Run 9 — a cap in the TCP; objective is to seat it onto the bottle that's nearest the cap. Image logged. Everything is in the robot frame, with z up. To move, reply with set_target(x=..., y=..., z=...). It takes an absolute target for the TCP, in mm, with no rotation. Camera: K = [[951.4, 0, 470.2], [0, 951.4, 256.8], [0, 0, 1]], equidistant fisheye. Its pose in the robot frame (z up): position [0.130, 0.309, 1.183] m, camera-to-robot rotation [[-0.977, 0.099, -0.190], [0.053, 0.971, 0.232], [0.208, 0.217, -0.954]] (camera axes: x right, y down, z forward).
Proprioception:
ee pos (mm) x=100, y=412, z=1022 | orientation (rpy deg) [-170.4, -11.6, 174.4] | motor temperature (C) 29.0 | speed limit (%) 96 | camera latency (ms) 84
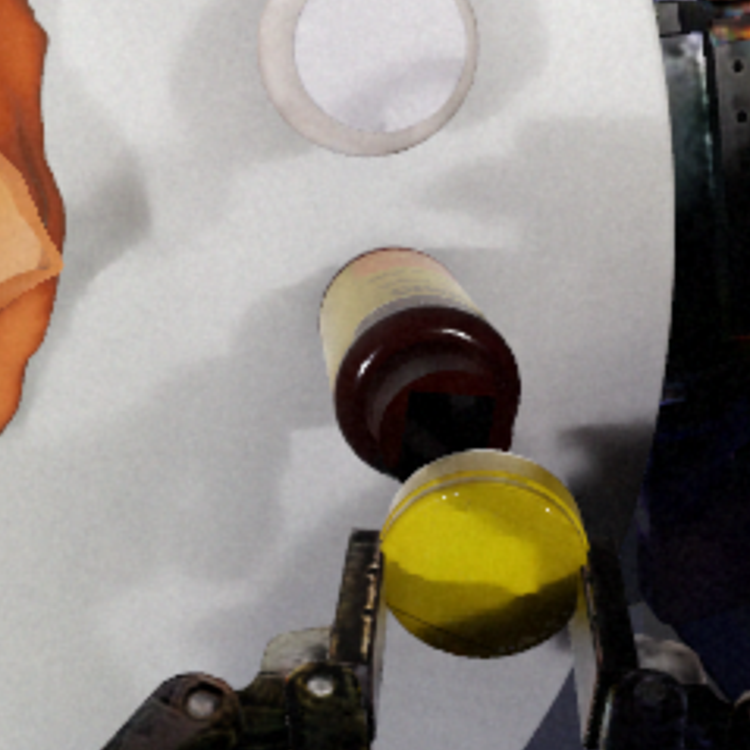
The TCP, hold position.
set_target(x=100, y=412, z=1022)
